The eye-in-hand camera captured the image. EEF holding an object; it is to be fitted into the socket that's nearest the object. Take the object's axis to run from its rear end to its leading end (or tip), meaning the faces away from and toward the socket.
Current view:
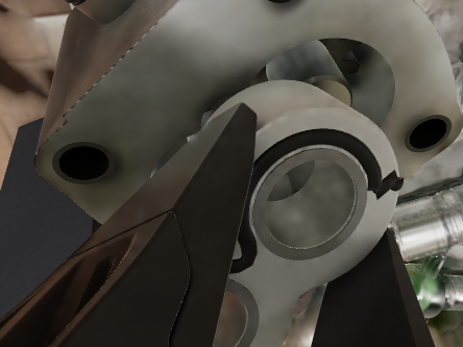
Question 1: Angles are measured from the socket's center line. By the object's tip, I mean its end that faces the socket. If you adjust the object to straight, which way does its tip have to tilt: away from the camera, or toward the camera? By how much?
Toward the camera, 19 degrees
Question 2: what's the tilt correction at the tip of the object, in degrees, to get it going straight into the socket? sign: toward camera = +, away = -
+19°
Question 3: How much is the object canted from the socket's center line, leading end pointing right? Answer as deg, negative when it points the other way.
-9
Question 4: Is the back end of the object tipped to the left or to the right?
right
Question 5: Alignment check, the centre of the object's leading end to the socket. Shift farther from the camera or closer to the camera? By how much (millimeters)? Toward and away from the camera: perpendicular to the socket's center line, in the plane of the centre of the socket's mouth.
1.6 mm closer
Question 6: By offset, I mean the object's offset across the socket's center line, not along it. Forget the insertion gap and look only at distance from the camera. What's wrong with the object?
Too far from the camera.
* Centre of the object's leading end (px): (229, 213)
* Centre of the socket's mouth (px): (270, 147)
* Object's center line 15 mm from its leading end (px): (246, 247)
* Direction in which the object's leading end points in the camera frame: [-0.31, -0.29, 0.90]
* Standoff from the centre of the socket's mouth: 16.2 mm
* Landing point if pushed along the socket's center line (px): (219, 166)
